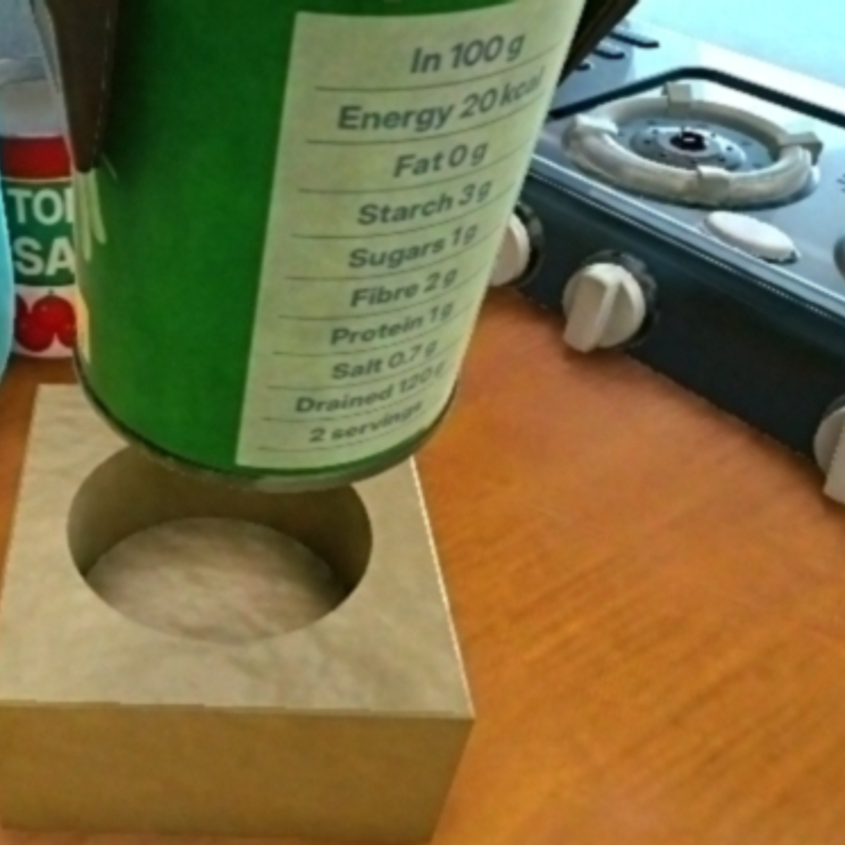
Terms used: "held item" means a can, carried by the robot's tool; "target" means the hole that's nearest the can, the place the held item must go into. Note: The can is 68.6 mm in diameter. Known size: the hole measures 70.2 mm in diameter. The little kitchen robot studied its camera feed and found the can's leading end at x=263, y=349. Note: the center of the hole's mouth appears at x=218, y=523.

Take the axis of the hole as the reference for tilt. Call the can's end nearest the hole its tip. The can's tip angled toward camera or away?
away
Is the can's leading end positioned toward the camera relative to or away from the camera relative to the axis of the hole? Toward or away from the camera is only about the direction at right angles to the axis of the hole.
toward
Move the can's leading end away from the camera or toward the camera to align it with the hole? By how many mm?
away, 15.7 mm
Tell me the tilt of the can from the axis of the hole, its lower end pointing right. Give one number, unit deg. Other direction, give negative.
-3
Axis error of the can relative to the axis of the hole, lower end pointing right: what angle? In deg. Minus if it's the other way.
-3
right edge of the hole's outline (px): x=372, y=534
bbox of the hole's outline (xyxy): [66, 427, 371, 642]
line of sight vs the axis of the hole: 46°
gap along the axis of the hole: 59.8 mm
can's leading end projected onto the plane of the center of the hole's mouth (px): x=243, y=575
